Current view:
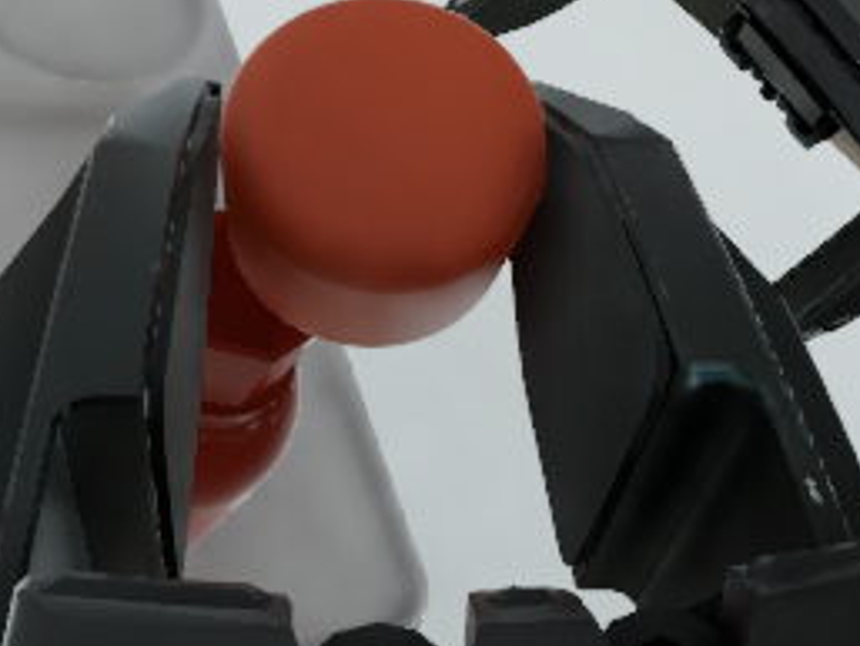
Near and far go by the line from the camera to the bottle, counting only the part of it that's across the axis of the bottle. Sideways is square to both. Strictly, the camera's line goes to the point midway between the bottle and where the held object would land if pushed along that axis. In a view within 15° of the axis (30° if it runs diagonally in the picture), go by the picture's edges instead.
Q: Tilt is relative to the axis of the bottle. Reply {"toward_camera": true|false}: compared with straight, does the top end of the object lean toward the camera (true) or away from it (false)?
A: {"toward_camera": true}

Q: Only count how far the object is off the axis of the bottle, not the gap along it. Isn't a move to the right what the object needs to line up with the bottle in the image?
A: No

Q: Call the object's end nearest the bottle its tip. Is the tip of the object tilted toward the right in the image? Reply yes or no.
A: yes

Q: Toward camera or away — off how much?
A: 10 mm toward the camera.
